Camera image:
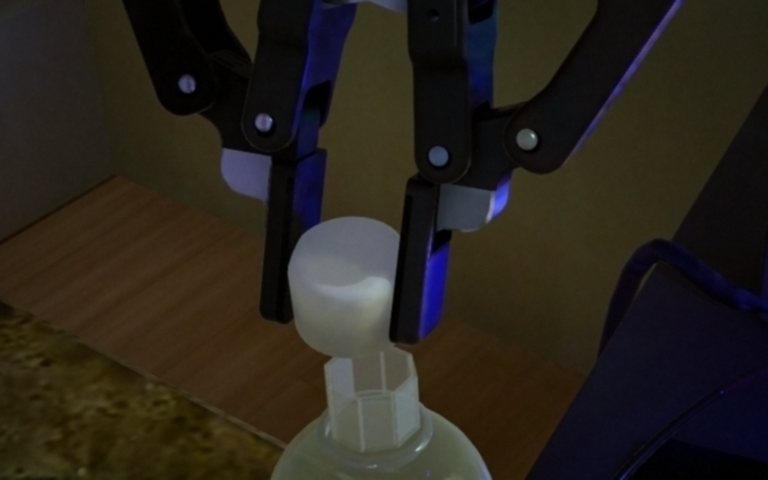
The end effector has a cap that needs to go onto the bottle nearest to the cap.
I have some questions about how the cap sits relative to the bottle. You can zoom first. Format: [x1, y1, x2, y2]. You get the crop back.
[260, 150, 500, 390]
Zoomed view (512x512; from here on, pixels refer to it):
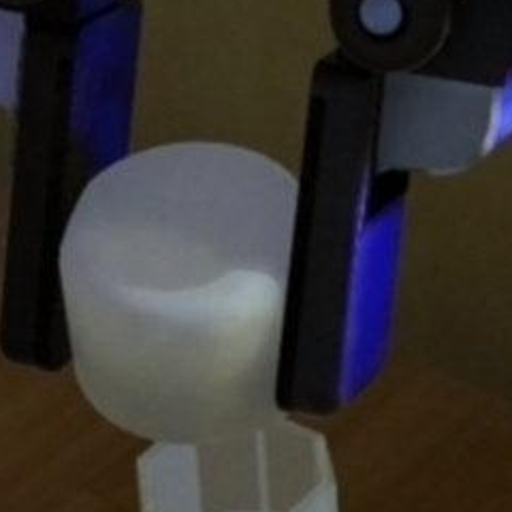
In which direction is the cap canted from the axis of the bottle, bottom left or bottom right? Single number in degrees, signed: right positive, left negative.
+3
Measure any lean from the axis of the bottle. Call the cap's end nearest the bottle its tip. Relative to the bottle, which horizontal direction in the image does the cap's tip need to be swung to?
Left
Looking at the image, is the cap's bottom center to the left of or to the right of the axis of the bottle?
left
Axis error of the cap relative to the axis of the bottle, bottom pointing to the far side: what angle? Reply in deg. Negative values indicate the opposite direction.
+11
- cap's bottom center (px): (202, 347)
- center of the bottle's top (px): (235, 470)
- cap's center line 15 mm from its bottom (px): (189, 251)
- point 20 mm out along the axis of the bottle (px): (226, 323)
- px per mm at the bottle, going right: 9.1
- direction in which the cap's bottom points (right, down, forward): [0.08, 0.71, 0.70]
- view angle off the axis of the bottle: 52 deg
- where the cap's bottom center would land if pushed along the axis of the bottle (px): (211, 469)
